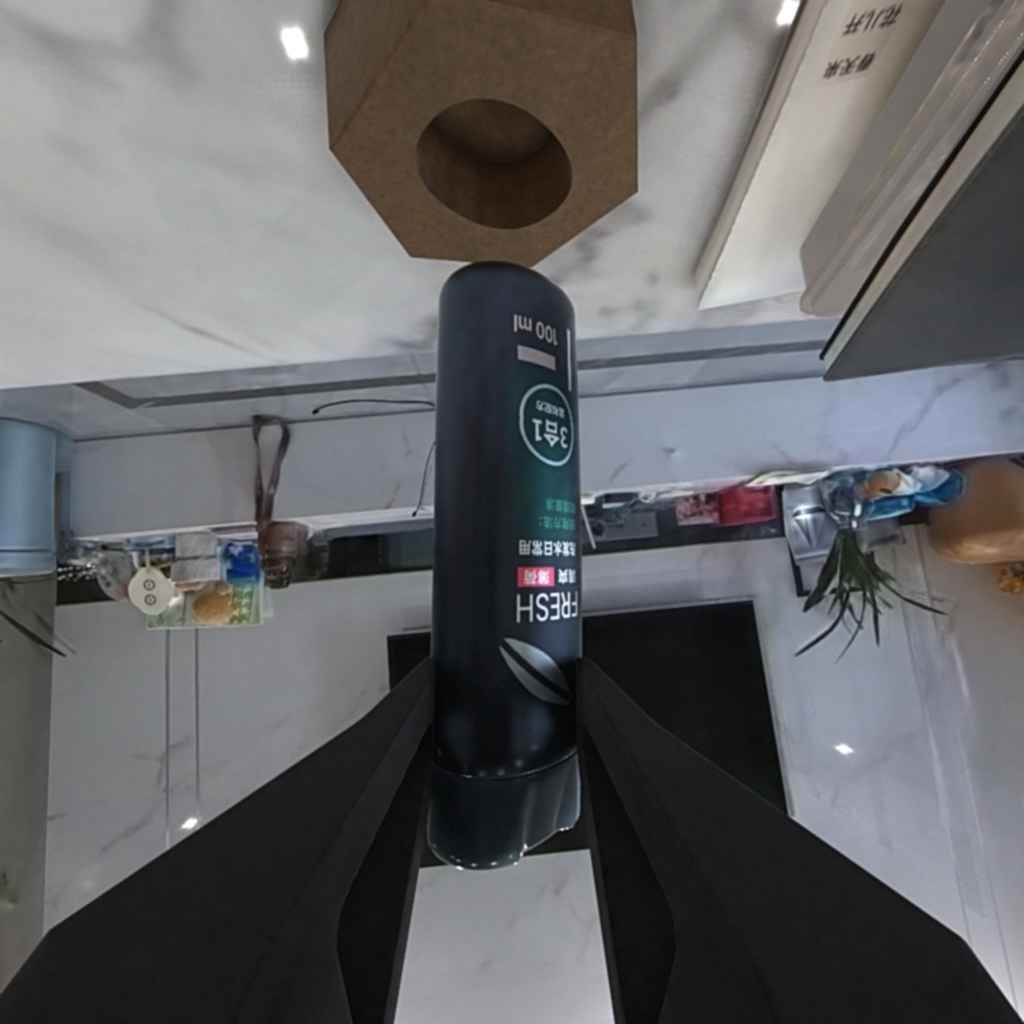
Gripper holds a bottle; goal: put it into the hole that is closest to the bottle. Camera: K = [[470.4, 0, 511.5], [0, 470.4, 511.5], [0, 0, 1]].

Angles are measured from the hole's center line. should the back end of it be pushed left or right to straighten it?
right

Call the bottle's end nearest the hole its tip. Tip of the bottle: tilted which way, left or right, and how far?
5° to the right

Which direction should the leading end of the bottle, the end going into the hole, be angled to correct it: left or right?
left

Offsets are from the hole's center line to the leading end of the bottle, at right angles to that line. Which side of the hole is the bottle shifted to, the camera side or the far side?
The far side, 5 mm.

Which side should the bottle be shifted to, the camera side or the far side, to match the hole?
The camera side, 5 mm.
